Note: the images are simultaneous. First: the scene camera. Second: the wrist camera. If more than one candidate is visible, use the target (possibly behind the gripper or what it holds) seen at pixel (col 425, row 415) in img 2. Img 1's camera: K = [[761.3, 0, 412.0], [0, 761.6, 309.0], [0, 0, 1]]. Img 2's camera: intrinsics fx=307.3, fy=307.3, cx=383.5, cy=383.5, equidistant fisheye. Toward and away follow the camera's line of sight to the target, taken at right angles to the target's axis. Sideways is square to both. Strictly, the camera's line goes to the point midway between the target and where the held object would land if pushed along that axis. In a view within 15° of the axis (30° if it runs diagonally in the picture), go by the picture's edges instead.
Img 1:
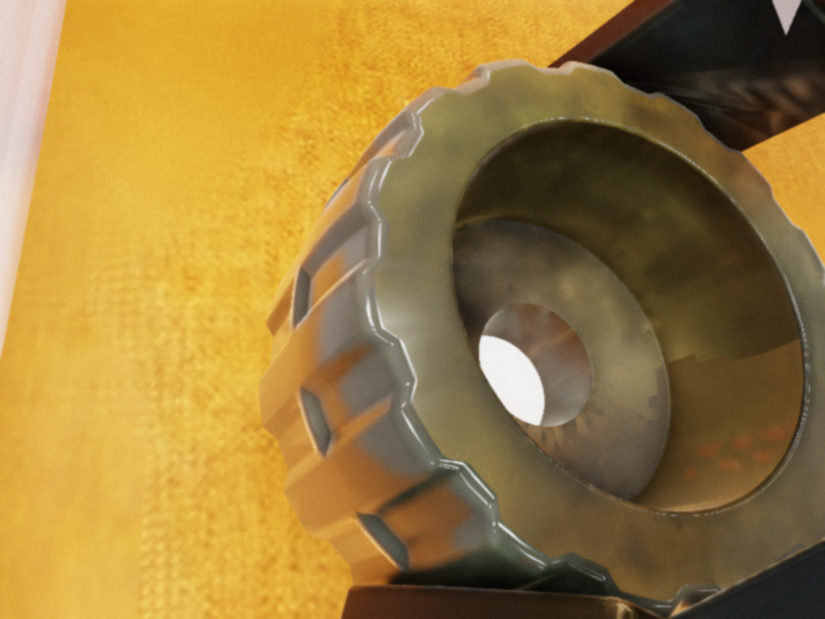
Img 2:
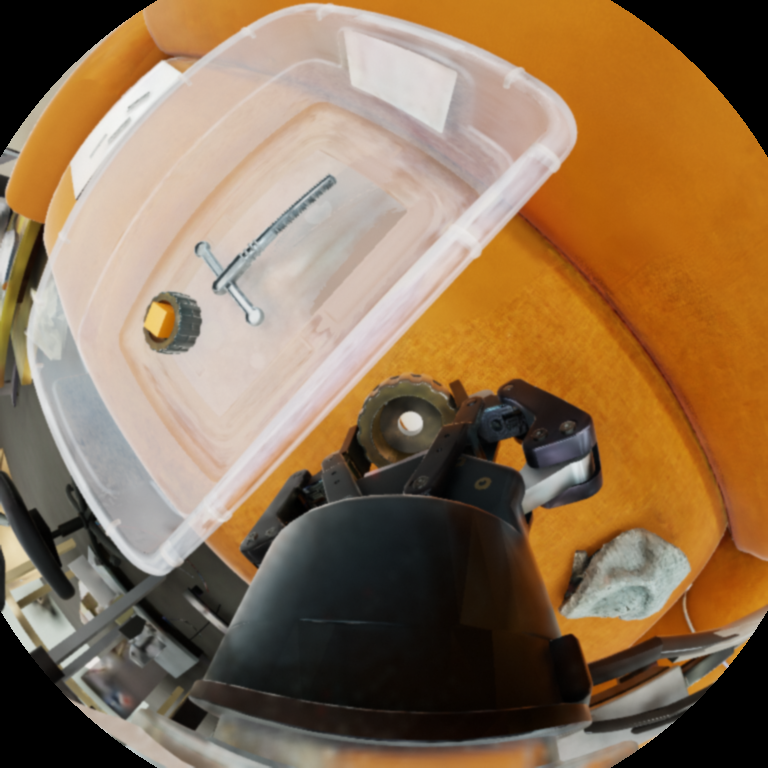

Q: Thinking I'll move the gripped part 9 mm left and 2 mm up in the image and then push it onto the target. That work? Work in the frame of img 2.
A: No. That move goes the wrong way. Shift the gripped part 9 mm right and 2 mm up in the image. Then push it straight on.
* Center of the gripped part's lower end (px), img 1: [490, 392]
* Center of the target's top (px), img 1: [505, 350]
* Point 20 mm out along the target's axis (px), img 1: [582, 291]
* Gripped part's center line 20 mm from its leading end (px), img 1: [575, 339]
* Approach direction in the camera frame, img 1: [-0.35, 0.40, 0.85]
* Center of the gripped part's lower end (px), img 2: [411, 419]
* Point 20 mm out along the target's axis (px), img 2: [424, 421]
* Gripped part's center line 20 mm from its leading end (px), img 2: [409, 427]
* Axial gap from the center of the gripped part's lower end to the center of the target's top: 3 mm
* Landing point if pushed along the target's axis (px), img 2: [411, 418]
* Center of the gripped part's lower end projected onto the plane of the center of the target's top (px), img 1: [479, 400]
